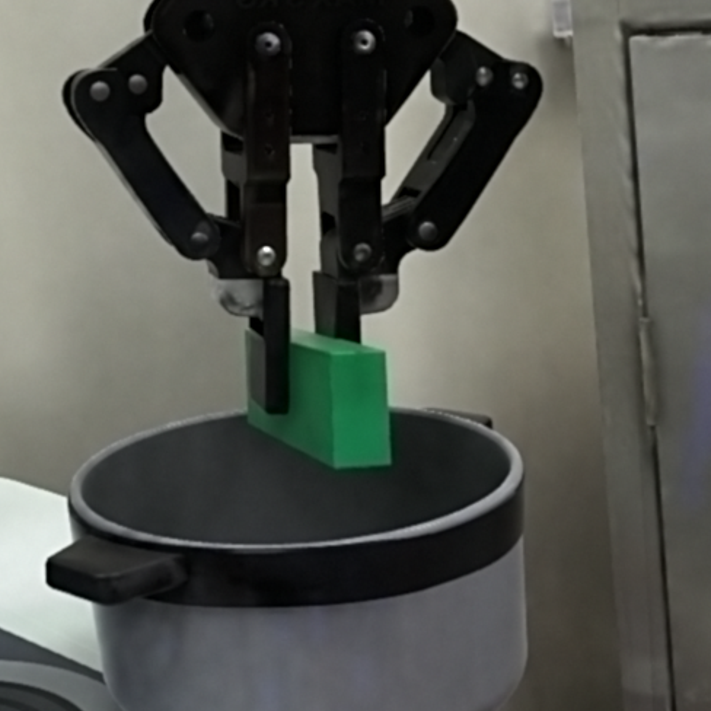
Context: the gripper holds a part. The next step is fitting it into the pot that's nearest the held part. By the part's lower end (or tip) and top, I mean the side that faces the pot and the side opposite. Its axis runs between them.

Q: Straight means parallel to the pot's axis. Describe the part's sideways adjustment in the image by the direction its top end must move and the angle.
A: Left, 3°

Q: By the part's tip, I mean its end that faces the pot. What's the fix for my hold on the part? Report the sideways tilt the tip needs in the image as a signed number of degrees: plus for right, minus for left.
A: 3°

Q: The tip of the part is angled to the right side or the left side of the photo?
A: It is angled to the left side.

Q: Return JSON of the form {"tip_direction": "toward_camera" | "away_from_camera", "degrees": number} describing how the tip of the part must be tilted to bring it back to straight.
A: {"tip_direction": "away_from_camera", "degrees": 9}

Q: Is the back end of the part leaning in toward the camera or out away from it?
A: away

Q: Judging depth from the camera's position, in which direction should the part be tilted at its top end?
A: Toward the camera's position

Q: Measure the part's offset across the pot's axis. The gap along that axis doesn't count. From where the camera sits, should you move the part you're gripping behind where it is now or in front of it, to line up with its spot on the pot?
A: Behind

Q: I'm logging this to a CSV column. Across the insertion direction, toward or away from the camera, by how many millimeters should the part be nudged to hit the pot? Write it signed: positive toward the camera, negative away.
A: -8

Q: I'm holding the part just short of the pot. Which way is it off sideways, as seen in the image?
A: Right.

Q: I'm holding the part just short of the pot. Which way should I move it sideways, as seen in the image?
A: Left.

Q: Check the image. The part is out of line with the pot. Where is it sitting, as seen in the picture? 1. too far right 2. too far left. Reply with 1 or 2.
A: 1
